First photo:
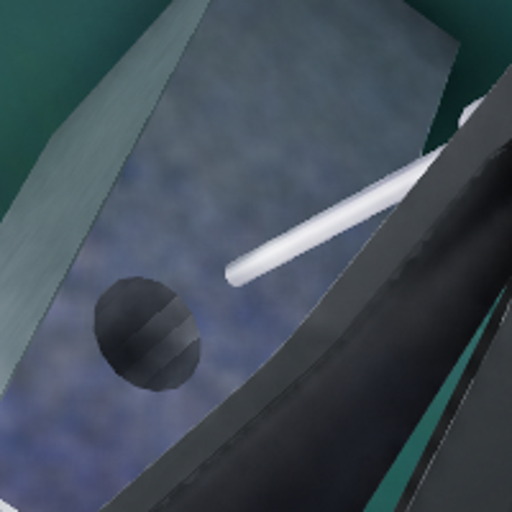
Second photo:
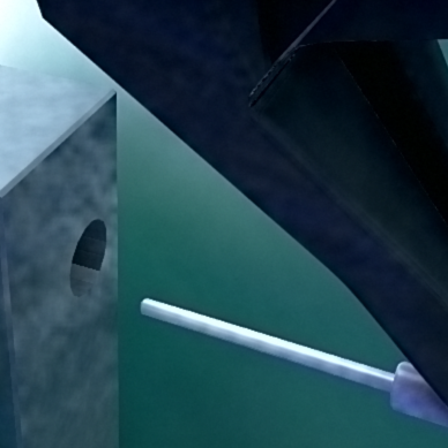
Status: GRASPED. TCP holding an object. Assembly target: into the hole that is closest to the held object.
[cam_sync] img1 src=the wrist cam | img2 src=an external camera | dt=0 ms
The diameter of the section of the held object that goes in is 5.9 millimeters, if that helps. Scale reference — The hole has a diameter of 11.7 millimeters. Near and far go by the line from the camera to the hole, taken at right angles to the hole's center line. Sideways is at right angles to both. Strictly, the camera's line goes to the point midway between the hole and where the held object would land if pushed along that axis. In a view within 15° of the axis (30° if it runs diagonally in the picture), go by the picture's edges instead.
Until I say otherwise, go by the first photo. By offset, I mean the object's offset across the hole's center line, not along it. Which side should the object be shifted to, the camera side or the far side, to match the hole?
The camera side, 4.3 mm.

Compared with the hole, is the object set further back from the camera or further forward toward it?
Further back

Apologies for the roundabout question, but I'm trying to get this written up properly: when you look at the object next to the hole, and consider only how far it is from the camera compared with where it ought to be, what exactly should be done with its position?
Move it closer to the camera

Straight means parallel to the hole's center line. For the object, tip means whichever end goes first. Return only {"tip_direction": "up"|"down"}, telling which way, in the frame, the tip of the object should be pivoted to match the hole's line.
{"tip_direction": "down"}

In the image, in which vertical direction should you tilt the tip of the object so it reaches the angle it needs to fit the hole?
Down

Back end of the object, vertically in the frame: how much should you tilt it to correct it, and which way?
8°, up
